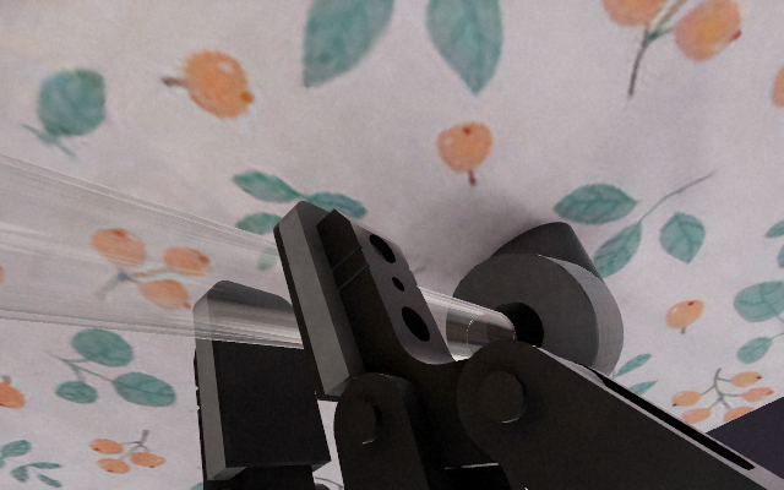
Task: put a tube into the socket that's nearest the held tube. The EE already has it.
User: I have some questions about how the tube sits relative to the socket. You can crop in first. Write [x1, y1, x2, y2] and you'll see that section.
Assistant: [400, 250, 580, 430]
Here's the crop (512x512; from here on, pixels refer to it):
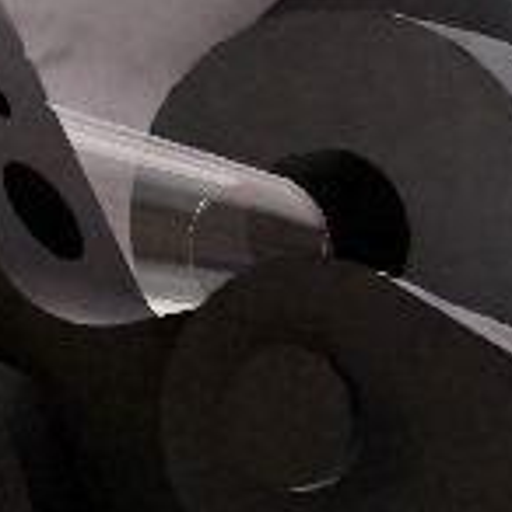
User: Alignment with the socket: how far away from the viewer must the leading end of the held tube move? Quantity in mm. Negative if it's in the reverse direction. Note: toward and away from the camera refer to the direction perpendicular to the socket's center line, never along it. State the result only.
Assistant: -6
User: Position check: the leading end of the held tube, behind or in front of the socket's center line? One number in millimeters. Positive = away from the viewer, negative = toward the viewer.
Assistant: 6
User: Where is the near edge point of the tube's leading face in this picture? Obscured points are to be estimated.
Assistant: [332, 244]
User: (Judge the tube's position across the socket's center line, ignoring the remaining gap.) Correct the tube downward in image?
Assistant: No
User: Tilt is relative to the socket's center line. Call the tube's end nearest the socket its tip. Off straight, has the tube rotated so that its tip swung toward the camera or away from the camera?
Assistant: Away from the camera
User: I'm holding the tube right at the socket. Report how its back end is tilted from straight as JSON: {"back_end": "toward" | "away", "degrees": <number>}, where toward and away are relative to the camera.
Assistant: {"back_end": "toward", "degrees": 2.3}
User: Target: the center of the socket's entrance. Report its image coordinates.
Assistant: [324, 231]
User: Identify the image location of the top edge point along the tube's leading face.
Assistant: [248, 173]
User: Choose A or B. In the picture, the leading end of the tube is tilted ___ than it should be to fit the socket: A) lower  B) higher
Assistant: A
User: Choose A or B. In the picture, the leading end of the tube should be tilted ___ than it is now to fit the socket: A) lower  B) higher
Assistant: B
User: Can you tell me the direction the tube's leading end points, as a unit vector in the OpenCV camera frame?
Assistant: [0.58, 0.24, 0.78]
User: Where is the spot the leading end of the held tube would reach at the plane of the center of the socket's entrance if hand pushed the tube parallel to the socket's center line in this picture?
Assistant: [285, 248]
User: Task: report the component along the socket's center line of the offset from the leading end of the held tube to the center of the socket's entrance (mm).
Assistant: 8 mm
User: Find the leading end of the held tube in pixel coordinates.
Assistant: [256, 251]
